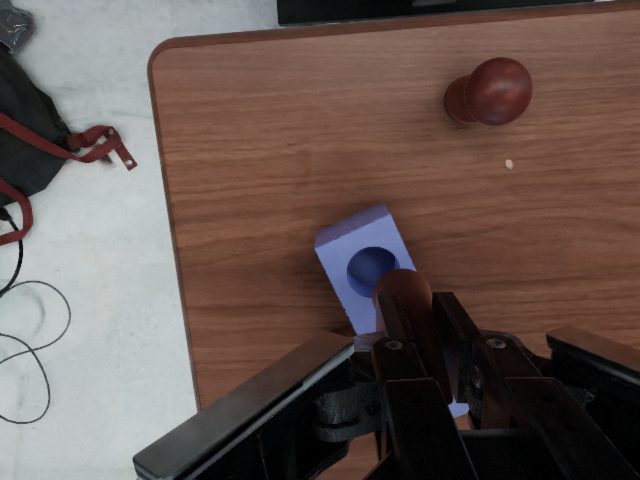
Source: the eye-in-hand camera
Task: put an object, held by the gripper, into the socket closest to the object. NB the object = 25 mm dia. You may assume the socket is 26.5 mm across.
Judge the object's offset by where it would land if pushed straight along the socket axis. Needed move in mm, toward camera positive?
4 mm
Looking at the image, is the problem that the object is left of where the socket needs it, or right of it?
It's right of it.
